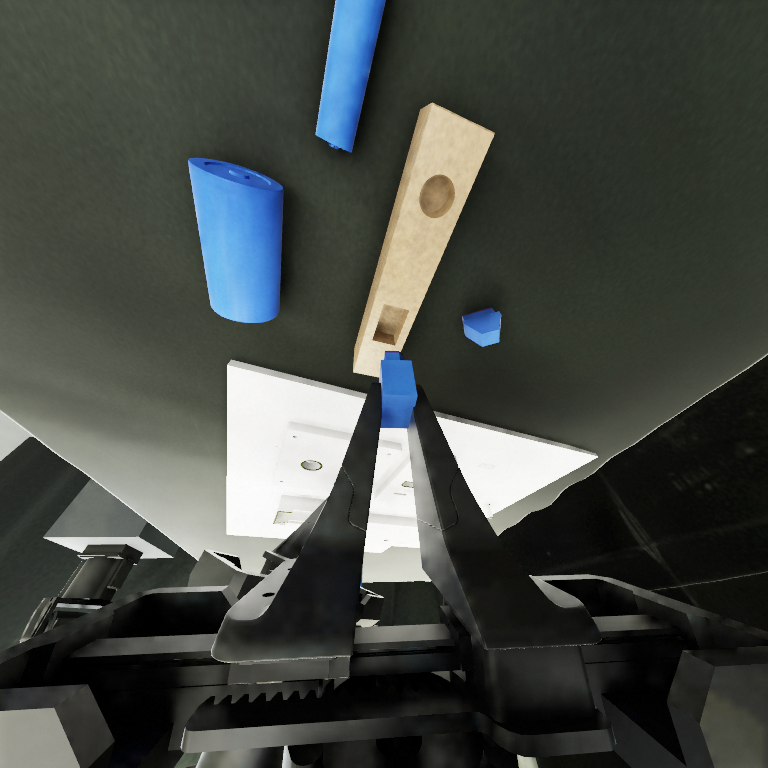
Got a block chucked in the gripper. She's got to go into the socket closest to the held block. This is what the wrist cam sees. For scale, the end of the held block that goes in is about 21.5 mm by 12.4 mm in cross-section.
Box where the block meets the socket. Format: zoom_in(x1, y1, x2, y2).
zoom_in(290, 290, 490, 490)
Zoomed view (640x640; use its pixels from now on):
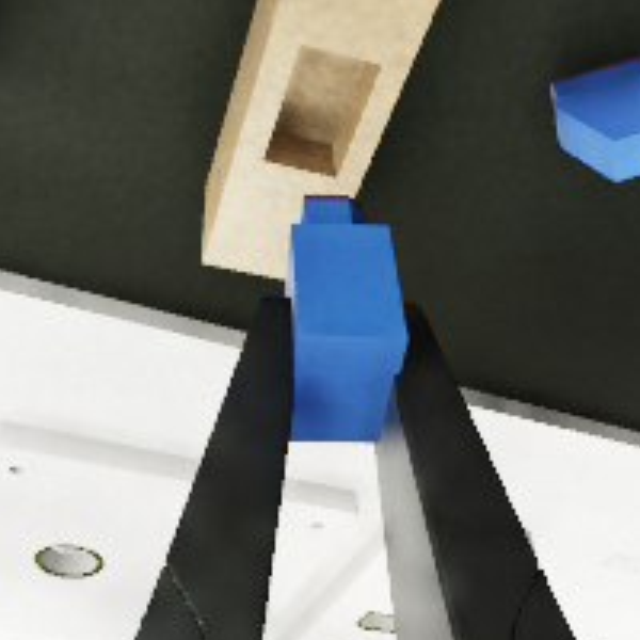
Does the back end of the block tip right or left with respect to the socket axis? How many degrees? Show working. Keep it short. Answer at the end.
Leading end at [327, 241]
20 mm back along its center line: [337, 349]
If it were straight, that would be at [337, 344]
The difference has a component of 1.1 px left
At about 8.03 px/mm, that's 1.1 / 8.03 = 0.1 mm
Its back end leans asin(0.1 / 20) = 0° that way
Answer: 0°
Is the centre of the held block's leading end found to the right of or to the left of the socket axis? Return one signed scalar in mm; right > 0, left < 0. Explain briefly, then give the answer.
Leading end at [327, 241], socket at [320, 115]
Gap along the axis ≈ 31.8 mm
Pushed straight in, it lands at [314, 121]
Its miss has a component of 6.1 px left
Scale that way ≈ 5.91 px/mm
Offset = 6.1 / 5.91 = 1.0 mm
Answer: -1.0
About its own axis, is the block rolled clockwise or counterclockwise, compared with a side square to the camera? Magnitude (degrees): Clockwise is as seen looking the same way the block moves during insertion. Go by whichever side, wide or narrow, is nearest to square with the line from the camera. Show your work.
Across its leading end, its midline runs from [297, 240] to [356, 241]
Square to the camera, that would run from [297, 244] to [356, 238]
So it's rolled about 9° clockwise
Answer: clockwise, 9°
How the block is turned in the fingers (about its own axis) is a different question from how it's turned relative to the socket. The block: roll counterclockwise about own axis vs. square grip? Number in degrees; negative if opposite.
0
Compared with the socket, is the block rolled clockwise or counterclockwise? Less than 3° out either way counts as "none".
counterclockwise
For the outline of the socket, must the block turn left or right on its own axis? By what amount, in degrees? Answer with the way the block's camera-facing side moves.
right, 13°
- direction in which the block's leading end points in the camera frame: [-0.04, -0.73, 0.68]
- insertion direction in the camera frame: [-0.04, -0.69, 0.72]
